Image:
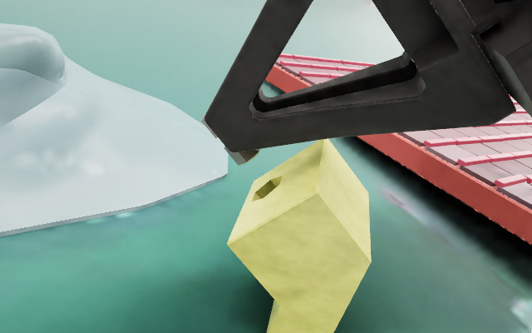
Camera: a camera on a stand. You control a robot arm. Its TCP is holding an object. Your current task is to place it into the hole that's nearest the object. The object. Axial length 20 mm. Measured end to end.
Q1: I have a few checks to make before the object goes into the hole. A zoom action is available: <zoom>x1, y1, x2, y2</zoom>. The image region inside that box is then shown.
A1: <zoom>210, 130, 310, 230</zoom>
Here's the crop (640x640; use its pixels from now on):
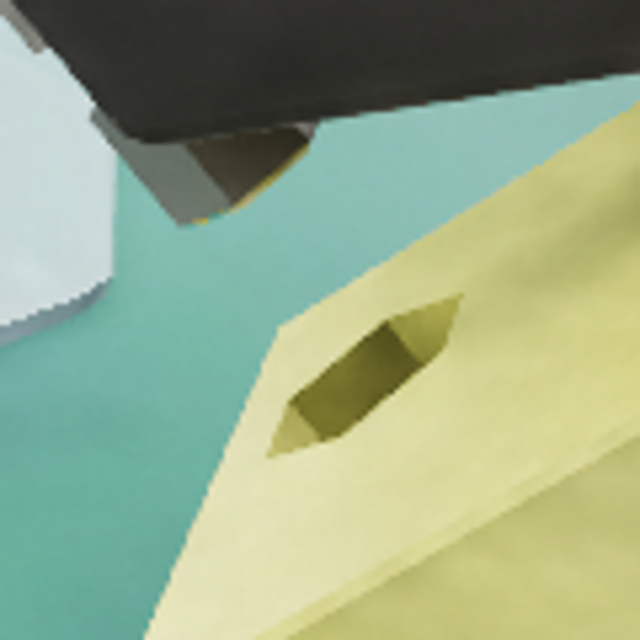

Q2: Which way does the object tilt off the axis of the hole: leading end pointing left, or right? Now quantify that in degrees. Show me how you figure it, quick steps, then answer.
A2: Leading end at x=261, y=173
10 mm back along its center line: x=137, y=23
If it were straight, that would be at x=139, y=21
The difference has a component of 2.5 px left
At about 19.89 px/mm, that's 2.5 / 19.89 = 0.1 mm
Its rear end leans asin(0.1 / 10) = 1° that way, so its leading end points right
=> Right, 1 degree

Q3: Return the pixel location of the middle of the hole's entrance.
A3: x=363, y=376

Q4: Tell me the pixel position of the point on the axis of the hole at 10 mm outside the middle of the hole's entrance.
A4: x=244, y=229

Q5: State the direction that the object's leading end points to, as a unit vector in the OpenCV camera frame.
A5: [0.61, 0.75, 0.25]

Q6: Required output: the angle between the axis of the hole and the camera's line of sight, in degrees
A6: 74 degrees

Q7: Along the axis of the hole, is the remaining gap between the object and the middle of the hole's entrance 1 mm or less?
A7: No

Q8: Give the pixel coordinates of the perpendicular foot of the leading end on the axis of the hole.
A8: x=227, y=207

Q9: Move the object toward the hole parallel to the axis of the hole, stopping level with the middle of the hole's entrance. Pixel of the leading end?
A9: x=395, y=341
